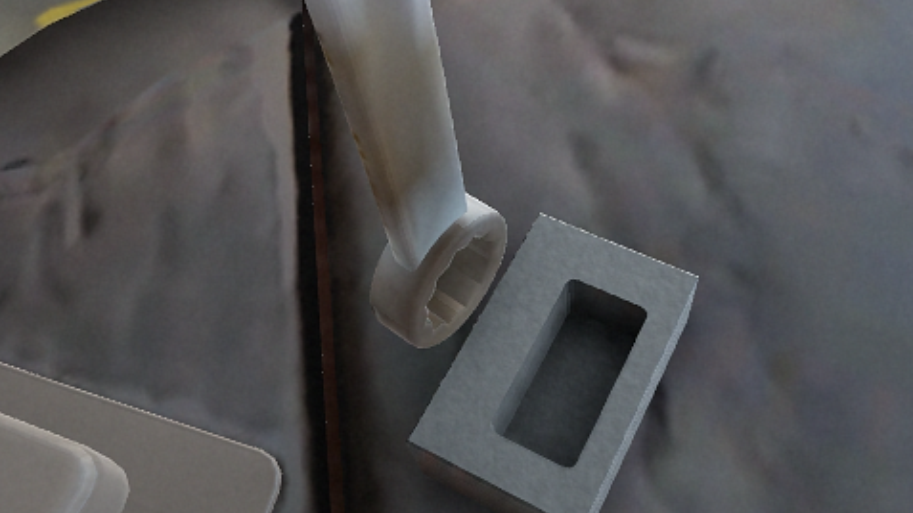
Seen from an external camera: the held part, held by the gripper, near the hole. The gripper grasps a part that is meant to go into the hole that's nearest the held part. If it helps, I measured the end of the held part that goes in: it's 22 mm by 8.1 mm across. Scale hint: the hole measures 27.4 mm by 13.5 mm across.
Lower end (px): (449, 305)
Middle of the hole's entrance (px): (571, 367)
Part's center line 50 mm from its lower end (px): (384, 90)
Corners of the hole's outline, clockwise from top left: (569, 276), (650, 310), (572, 471), (486, 428)
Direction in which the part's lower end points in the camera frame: [0.10, 0.51, 0.85]
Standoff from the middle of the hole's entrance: 2 mm
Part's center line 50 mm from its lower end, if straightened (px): (388, 93)
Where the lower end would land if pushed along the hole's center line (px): (450, 310)

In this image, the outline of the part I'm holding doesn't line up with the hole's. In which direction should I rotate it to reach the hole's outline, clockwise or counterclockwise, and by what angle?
Counterclockwise, 9°.

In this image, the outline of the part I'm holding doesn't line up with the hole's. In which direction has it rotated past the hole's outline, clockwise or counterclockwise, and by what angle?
Clockwise, 9°.

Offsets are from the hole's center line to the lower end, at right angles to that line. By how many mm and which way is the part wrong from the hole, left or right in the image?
17 mm left

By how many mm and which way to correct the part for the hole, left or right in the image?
17 mm right

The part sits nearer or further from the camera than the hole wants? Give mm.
Further, 12 mm.

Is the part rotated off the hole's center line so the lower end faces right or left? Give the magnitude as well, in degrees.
0°

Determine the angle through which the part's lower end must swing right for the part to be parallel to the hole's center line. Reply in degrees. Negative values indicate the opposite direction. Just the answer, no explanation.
0
